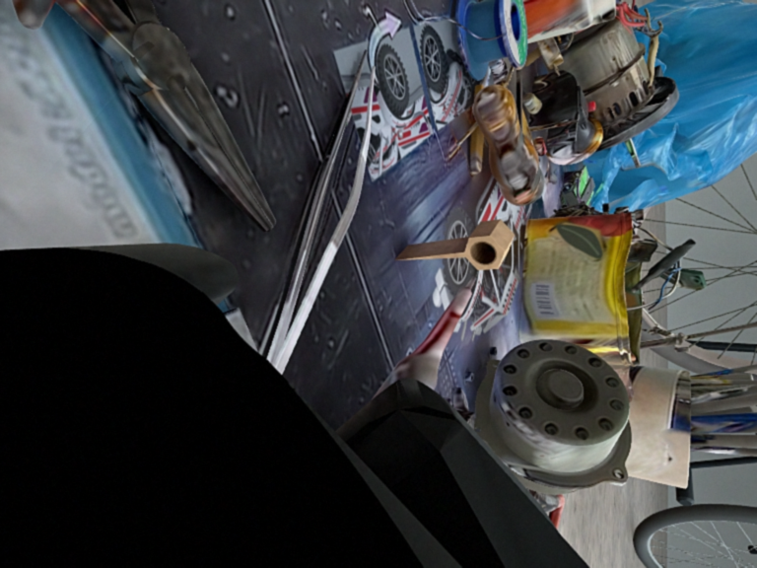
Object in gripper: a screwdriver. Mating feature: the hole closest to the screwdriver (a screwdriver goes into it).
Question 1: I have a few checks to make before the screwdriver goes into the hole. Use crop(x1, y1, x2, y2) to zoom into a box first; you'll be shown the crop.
crop(440, 230, 540, 330)
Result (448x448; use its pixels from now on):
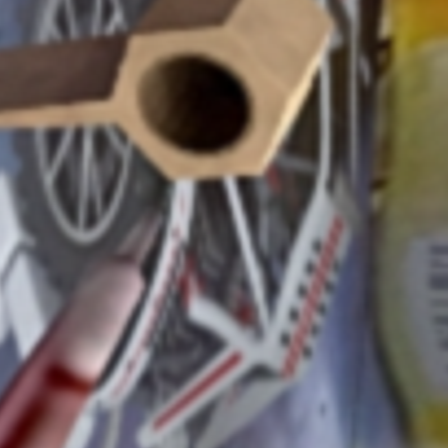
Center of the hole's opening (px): (195, 105)
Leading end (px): (155, 212)
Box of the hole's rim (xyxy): [143, 56, 249, 153]
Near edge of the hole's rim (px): (220, 65)
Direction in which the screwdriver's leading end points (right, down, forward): [0.45, -0.52, 0.73]
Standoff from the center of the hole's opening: 21 mm
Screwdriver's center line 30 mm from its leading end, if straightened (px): (34, 407)
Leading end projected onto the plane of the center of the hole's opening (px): (224, 102)
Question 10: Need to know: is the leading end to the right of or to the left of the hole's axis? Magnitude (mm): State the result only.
Right, 2 mm
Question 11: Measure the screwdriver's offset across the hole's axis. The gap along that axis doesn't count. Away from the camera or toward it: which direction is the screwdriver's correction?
Away from the camera.
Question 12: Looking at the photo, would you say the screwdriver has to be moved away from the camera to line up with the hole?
Yes
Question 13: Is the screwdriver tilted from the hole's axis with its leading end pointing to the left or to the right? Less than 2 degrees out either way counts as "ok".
ok
